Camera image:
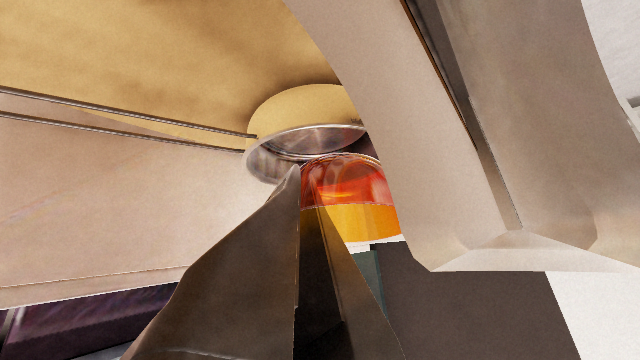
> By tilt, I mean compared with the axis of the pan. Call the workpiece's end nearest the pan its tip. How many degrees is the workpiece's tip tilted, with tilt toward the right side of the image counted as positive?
3°
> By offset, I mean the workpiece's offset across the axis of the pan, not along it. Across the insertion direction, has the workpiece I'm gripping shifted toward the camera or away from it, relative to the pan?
It has shifted toward the camera.
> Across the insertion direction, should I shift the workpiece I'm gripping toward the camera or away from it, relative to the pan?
I should shift it away from the camera.
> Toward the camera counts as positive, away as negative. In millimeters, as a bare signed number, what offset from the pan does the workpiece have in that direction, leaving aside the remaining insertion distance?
9.2
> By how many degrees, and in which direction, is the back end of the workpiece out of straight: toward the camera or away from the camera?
10°, toward the camera
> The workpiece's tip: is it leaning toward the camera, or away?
away
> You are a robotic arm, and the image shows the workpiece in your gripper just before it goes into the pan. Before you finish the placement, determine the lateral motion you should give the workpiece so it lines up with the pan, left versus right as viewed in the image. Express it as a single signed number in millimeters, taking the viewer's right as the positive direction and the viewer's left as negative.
-12.2 mm
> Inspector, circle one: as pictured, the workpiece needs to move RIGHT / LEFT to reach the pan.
Left
